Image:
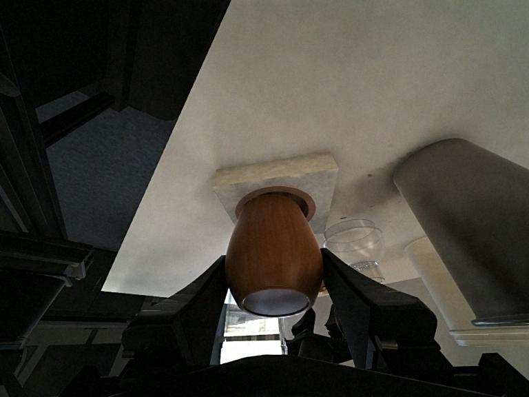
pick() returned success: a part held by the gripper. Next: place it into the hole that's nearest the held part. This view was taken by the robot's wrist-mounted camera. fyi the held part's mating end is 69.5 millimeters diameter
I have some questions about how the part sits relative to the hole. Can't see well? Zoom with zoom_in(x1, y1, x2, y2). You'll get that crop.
zoom_in(200, 140, 390, 330)
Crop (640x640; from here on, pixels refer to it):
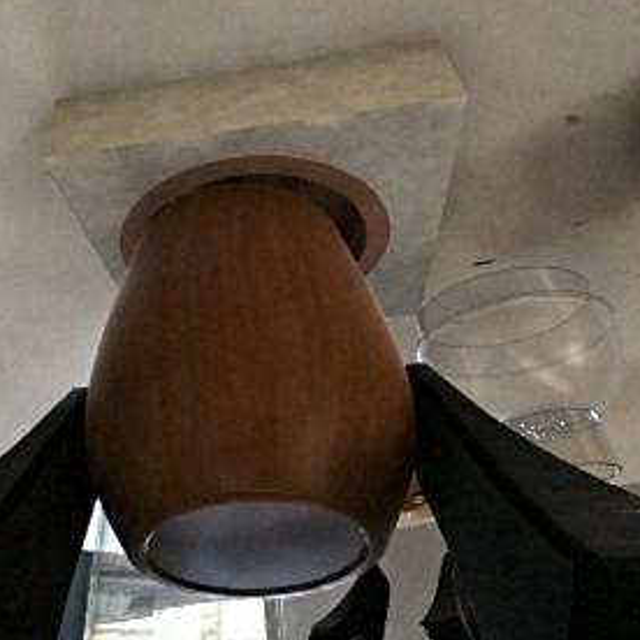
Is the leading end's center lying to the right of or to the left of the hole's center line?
Left
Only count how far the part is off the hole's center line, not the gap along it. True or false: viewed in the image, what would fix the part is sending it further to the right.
True
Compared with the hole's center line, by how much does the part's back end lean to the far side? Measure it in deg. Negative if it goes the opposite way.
-12.2
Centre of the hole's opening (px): (254, 250)
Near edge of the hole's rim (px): (250, 174)
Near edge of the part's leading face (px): (232, 181)
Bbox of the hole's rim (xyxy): [142, 174, 367, 306]
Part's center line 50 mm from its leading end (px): (247, 413)
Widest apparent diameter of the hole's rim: 225 px
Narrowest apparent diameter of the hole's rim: 131 px
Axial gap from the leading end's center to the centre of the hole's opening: 8.6 mm
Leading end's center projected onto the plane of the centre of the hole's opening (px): (238, 244)
